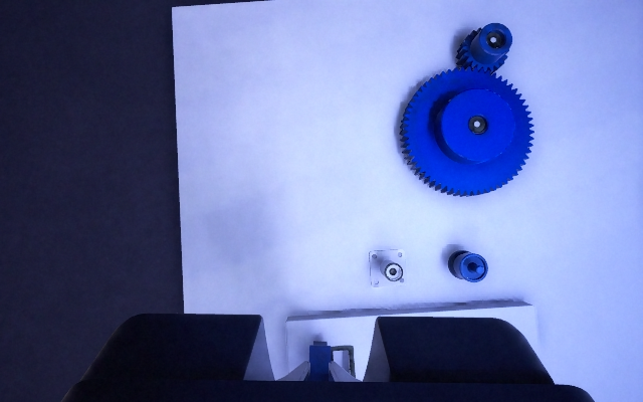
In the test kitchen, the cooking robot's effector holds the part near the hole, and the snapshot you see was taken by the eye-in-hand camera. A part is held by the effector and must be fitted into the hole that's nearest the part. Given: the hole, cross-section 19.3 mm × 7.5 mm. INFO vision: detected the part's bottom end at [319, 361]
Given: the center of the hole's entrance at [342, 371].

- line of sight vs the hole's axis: 22°
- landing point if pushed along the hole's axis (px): [319, 360]

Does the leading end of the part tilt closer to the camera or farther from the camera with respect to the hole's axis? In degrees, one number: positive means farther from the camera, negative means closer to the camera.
0

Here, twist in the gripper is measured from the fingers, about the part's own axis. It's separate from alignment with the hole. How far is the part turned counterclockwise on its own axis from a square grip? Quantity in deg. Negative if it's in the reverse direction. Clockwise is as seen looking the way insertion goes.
-1
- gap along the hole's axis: 0.0007 m
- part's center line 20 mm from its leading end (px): [319, 379]
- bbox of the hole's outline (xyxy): [332, 349, 351, 393]
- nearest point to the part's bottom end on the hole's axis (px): [342, 372]

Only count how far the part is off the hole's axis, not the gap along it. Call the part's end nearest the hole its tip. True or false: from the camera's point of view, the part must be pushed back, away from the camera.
True

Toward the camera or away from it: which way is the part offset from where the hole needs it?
Toward
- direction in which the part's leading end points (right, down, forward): [0.00, 0.06, 1.00]

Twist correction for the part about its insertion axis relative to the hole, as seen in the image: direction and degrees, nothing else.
counterclockwise 6°

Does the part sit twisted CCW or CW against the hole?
It sits twisted 6° CW.
